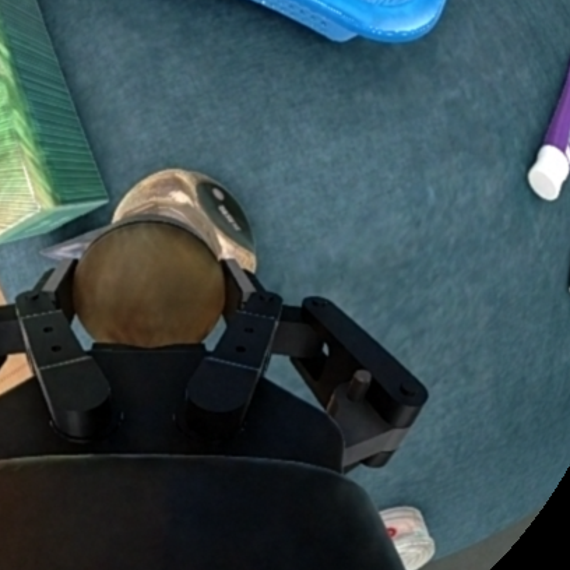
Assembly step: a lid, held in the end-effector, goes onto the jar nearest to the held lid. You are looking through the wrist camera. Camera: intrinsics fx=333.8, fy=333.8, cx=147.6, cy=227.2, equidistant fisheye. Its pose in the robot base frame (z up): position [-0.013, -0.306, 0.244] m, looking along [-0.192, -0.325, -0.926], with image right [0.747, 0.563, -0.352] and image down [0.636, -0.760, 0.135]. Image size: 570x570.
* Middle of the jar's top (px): (159, 260)
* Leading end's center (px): (148, 282)
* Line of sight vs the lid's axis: 22°
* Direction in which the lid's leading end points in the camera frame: [0.01, -0.21, 0.98]
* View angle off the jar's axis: 23°
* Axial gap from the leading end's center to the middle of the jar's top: 13.2 mm
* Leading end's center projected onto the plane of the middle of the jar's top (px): (158, 275)
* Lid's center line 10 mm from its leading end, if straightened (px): (140, 289)

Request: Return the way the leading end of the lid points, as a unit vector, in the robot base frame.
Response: [-0.32, -0.15, -0.94]

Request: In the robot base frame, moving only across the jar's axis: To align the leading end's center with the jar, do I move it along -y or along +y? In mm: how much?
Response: 6.6 mm +y

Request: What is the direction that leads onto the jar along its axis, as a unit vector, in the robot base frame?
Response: [0.00, 0.00, -1.00]

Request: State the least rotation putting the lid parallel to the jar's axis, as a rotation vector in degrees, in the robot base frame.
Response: [9, -19, 0]

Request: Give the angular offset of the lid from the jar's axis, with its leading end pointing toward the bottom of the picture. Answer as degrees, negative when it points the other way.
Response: -4

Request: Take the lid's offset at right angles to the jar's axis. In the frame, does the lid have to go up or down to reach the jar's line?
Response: It has to go up in the frame.

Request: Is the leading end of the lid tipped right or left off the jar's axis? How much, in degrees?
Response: 20° left

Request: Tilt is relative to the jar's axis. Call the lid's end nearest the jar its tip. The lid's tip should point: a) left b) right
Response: b
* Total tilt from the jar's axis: 21°
